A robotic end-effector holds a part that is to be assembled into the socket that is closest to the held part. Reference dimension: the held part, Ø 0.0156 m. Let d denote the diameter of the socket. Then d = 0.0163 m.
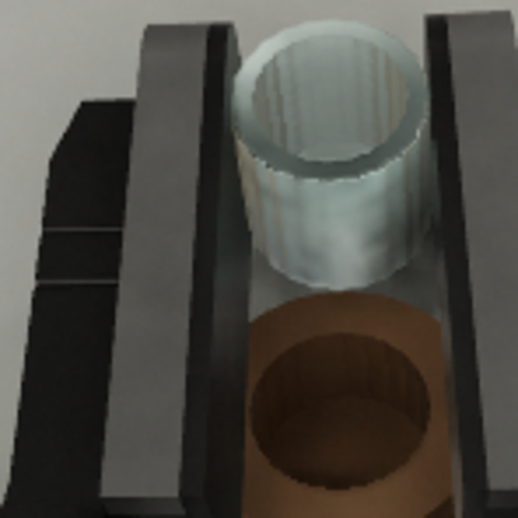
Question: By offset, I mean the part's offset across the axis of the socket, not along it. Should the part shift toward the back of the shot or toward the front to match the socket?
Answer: Toward the front
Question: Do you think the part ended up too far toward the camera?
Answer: No
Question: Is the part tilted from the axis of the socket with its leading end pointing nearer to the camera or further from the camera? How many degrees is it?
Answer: further, 10 degrees
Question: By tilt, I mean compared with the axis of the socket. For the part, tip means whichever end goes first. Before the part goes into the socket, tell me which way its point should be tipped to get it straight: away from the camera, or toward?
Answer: Toward
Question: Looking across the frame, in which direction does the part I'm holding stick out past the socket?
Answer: To the right.
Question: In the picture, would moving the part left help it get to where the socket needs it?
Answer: Yes
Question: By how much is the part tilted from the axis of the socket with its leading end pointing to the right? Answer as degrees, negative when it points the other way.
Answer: 0
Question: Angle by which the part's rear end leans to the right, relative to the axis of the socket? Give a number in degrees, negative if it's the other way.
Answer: 0
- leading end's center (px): [340, 211]
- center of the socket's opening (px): [339, 407]
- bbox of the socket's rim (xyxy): [249, 332, 430, 489]
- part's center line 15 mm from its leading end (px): [330, 107]
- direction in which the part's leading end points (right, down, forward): [0.07, 0.69, 0.72]
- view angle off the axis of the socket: 35 degrees
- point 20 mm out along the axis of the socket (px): [323, 261]
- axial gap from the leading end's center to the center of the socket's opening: 21.0 mm
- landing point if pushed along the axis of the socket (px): [355, 365]
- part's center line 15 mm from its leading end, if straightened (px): [327, 82]
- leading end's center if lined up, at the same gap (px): [322, 253]
